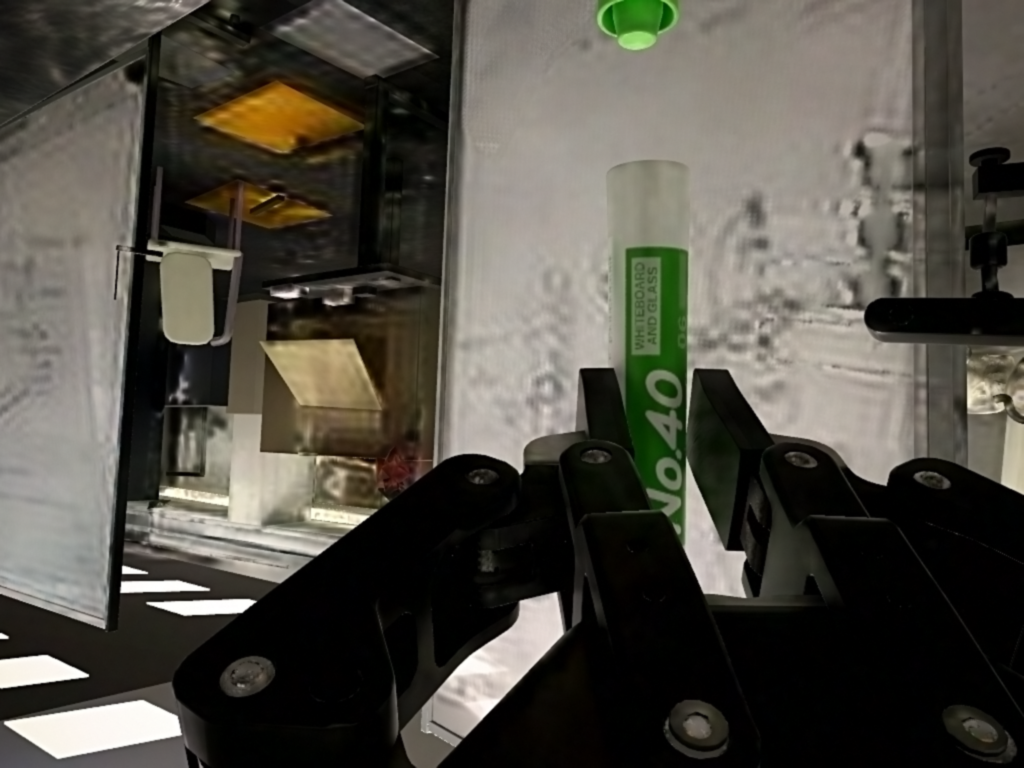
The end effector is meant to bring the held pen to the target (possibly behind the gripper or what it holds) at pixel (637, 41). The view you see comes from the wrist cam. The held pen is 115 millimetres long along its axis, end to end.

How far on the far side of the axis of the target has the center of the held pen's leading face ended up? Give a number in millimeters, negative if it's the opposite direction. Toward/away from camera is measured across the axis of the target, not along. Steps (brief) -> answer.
Leading end at [648, 170], target at [637, 41]
Gap along the axis ≈ 32.6 mm
Pushed straight on, it lands at [651, 28]
Its miss has a component of 12.0 px towards the camera
Scale that way ≈ 2.3 px/mm
Offset = 12.0 / 2.3 = 5.2 mm
Final answer: -5.2
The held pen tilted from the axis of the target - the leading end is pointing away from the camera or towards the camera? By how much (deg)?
4° towards
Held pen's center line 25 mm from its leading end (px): [647, 284]
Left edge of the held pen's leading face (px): [606, 172]
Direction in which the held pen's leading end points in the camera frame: [0.01, -1.00, 0.01]
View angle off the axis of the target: 62°
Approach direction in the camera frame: [0.03, -1.00, 0.08]
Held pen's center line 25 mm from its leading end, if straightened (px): [646, 283]
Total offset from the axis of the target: 6.1 mm
